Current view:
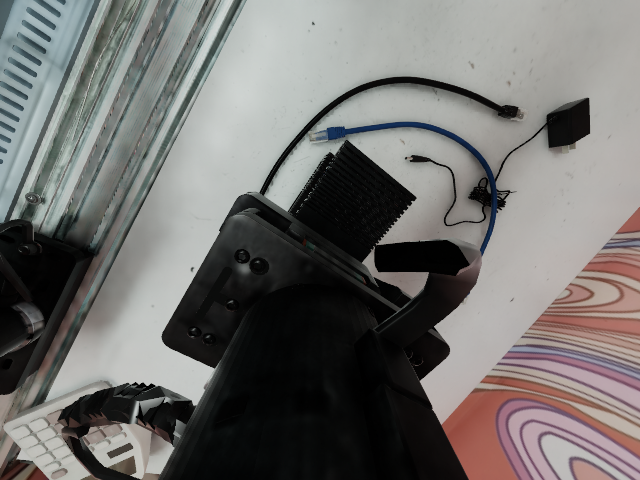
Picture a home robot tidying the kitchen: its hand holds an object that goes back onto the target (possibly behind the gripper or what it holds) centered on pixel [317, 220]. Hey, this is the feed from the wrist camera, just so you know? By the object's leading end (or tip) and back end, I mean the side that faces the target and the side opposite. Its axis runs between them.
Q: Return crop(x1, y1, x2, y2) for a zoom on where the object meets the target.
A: crop(250, 50, 520, 320)
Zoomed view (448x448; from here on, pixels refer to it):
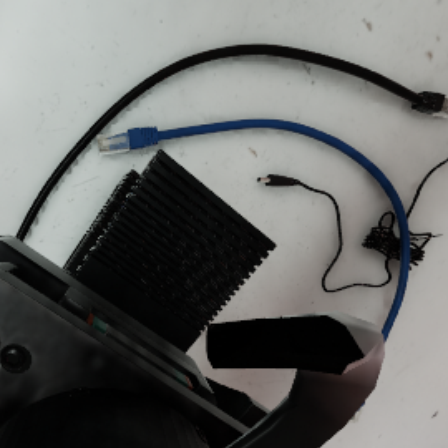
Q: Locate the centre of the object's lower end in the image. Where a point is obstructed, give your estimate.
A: [122, 310]
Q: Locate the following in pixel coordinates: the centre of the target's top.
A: [112, 283]
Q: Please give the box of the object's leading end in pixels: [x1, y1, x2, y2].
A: [6, 158, 252, 427]
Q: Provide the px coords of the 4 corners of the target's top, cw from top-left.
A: [132, 167], [204, 228], [95, 381], [18, 339]
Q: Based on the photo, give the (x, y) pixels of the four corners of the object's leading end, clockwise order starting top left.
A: [151, 158], [252, 240], [100, 427], [6, 372]
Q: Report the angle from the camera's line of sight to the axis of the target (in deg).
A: 15°
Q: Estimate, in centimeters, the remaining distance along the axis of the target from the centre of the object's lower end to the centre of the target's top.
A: Unclear when looking along the axis: probably 4.6 to 6.9 cm. A look from the side would settle it.
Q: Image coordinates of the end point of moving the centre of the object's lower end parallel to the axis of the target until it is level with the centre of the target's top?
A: [106, 290]
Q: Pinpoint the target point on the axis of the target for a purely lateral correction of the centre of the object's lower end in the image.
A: [130, 301]
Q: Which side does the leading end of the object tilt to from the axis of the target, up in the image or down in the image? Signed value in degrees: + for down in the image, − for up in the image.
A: -2
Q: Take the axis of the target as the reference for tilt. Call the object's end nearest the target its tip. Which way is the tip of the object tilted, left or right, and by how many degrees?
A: Right, 10 degrees
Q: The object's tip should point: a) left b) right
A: a
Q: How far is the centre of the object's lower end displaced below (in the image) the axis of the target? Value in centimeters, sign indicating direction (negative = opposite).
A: 0.5
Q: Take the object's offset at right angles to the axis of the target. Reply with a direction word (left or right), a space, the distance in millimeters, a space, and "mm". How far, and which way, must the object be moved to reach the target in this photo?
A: right 4 mm
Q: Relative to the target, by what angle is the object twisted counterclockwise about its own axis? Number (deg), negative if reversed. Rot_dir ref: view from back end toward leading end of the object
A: 0
